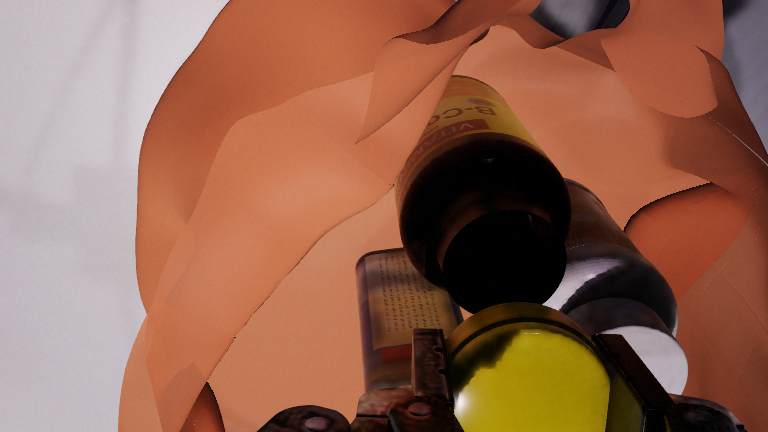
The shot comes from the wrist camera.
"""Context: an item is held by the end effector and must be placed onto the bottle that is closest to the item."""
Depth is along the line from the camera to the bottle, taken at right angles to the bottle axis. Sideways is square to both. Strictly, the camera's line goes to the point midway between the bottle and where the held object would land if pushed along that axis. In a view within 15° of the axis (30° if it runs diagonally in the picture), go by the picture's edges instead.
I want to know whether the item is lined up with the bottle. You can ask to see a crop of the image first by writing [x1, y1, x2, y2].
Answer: [280, 52, 660, 432]
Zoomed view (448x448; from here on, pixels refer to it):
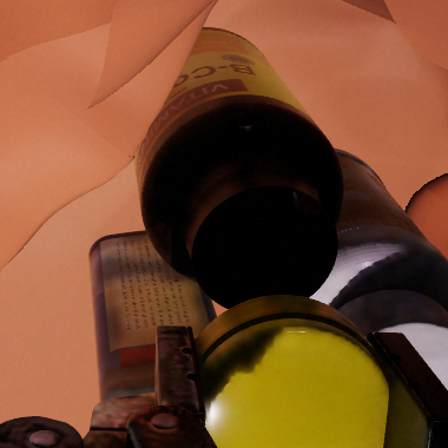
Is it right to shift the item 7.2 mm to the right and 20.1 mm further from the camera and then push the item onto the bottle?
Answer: No. That move goes the wrong way. Tilt the item's rear end 11° further from the camera, pivoting on its leading end. Shift the item 7.2 mm to the right and 20.1 mm nearer to the camera. Then guide it straight on.
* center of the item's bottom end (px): (278, 385)
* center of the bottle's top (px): (264, 252)
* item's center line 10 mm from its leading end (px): (287, 410)
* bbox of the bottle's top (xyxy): [191, 185, 337, 315]
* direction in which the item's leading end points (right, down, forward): [0.02, -0.25, 0.97]
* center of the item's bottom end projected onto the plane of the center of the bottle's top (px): (261, 336)
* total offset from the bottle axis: 21.3 mm
